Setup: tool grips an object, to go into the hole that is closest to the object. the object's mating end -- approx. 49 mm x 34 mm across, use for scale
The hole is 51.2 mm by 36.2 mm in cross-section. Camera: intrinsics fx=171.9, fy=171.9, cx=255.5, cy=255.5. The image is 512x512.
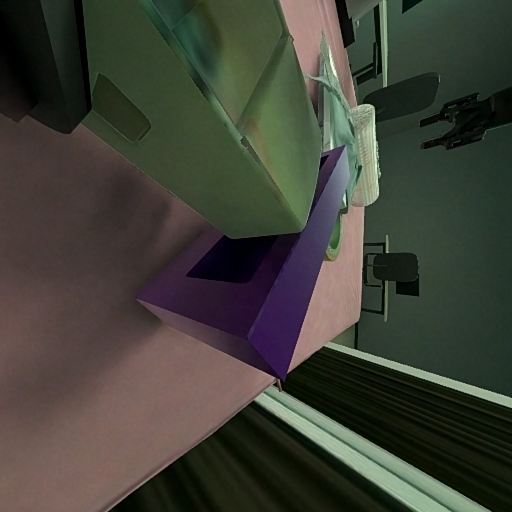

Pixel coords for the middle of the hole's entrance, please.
x=244, y=238
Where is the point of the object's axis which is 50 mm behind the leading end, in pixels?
x=185, y=54
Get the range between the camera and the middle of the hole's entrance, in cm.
8.0 cm
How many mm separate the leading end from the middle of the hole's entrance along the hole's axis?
8.7 mm
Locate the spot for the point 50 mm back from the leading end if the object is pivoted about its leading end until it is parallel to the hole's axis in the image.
x=223, y=38
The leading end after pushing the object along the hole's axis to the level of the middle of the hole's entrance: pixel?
x=285, y=212
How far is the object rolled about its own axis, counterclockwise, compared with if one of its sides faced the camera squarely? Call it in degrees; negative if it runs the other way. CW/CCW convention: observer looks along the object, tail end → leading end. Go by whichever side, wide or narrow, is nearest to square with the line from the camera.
-36
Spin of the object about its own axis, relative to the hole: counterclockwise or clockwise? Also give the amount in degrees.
clockwise, 1 degree
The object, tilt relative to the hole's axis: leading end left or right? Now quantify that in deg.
right, 14 degrees
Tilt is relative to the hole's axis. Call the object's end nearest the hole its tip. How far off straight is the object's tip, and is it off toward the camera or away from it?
18°, away from the camera
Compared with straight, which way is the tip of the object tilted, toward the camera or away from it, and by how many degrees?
Away from the camera, 18°
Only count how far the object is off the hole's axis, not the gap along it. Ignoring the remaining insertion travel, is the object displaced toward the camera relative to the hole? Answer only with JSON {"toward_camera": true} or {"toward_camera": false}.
{"toward_camera": false}
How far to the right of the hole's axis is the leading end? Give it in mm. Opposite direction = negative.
+22.4
